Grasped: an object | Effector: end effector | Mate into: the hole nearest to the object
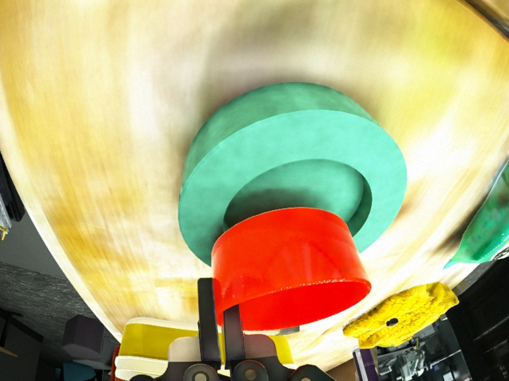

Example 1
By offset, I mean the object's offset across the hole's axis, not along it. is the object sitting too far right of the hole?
no
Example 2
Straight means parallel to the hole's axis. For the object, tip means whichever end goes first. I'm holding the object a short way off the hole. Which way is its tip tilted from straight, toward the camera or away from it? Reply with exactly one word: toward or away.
toward
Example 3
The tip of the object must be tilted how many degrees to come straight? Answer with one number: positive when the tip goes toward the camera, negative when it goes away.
-7°
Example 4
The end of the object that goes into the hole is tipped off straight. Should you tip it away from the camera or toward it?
away
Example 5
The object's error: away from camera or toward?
Away from the camera.
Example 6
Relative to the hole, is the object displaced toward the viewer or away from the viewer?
Away from the viewer
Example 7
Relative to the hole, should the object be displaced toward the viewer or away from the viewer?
Toward the viewer
